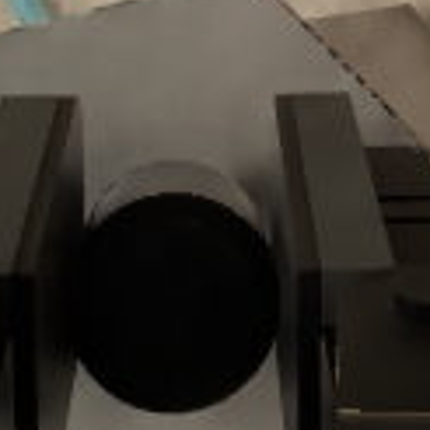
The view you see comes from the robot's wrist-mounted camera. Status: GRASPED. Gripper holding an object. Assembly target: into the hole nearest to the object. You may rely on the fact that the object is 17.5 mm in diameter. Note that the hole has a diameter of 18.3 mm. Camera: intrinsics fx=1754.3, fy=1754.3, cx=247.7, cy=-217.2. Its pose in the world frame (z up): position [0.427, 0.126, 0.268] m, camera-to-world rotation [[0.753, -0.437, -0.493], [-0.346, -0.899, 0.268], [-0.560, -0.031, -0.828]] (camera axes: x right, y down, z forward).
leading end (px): [175, 249]
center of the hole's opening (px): [172, 253]
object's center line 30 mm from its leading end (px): [173, 302]
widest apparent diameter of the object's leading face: 182 px
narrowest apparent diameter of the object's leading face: 176 px
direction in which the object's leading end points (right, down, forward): [-0.04, 0.12, 0.99]
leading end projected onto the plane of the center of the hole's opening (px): [175, 251]
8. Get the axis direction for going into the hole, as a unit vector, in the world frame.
[-0.62, 0.00, -0.78]
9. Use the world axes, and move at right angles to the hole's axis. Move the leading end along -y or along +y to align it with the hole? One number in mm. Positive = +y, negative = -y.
0.0
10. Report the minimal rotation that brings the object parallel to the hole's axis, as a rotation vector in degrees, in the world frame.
[-8, 3, 6]
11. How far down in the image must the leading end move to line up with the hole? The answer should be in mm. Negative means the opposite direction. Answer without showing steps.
0.2
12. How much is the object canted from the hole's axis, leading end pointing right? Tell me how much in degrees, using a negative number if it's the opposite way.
0
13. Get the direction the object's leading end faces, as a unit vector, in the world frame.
[-0.57, 0.17, -0.80]
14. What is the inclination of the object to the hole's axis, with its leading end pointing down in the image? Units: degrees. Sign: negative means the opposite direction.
-10
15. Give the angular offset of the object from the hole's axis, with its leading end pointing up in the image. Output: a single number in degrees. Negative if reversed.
10
